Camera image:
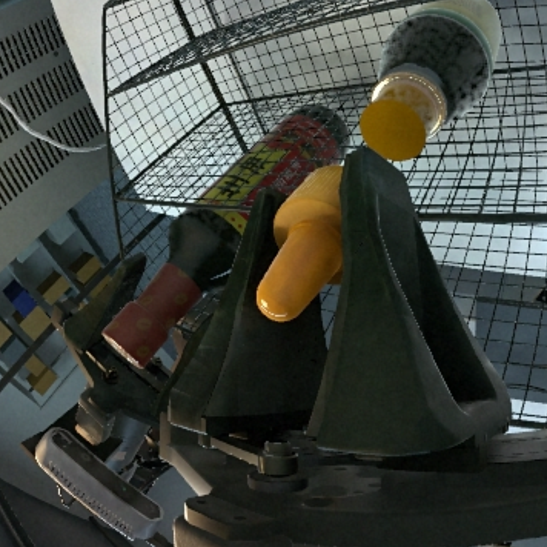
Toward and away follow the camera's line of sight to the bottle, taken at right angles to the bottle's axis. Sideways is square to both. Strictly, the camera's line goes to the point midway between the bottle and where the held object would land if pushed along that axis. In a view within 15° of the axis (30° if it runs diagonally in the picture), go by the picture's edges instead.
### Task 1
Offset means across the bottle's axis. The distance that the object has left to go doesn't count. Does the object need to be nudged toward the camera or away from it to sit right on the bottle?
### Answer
Toward it

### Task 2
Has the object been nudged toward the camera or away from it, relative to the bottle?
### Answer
Away from it

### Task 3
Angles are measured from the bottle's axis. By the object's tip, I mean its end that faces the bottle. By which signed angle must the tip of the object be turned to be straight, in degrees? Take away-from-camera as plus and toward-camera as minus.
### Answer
-10°

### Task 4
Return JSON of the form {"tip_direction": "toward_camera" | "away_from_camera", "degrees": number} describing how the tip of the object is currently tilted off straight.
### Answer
{"tip_direction": "away_from_camera", "degrees": 10}
